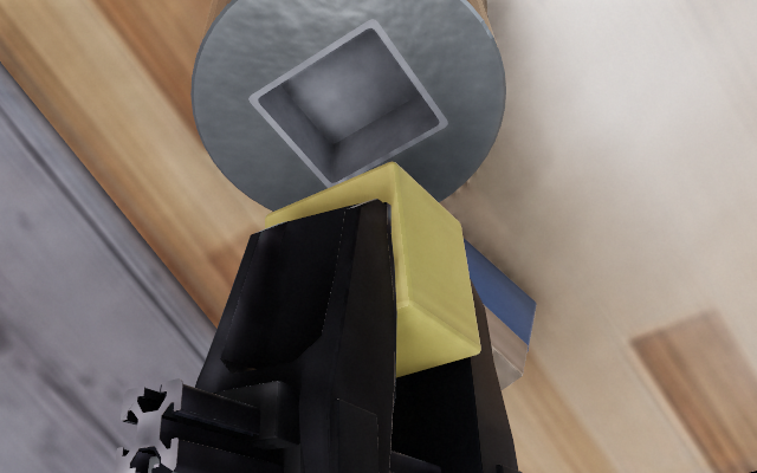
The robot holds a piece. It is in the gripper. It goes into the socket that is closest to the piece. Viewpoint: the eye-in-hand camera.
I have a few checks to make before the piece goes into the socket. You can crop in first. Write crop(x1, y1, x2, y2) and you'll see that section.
crop(100, 0, 560, 460)
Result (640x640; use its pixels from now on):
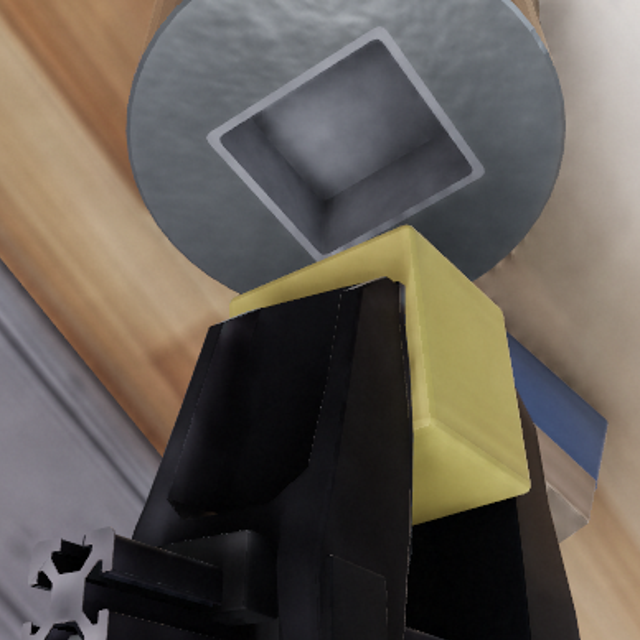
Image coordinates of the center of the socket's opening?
[348, 155]
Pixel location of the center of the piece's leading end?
[369, 303]
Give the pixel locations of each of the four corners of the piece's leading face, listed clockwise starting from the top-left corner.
[225, 297], [408, 218], [504, 308], [337, 370]
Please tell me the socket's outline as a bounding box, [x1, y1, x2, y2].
[216, 36, 475, 256]
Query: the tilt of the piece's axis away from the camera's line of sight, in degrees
58
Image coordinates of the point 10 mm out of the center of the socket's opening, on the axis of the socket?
[349, 189]
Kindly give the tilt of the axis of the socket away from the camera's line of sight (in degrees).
32
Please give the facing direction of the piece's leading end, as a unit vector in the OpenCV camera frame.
[-0.08, -0.86, 0.51]
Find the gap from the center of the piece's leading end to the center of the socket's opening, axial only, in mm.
37
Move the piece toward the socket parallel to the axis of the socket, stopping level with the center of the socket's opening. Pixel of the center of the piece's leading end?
[361, 159]
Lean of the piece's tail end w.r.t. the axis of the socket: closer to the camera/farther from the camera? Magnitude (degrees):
18° farther
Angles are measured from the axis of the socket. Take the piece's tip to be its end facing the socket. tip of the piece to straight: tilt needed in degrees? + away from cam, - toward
+18°
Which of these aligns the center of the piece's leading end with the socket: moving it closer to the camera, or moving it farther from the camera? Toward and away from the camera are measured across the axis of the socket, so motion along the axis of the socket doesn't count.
Closer
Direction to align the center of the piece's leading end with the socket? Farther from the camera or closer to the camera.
Closer
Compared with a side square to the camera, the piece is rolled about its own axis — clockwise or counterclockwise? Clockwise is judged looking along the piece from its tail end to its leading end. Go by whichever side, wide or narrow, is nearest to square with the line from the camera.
Counterclockwise
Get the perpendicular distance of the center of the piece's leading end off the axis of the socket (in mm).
2
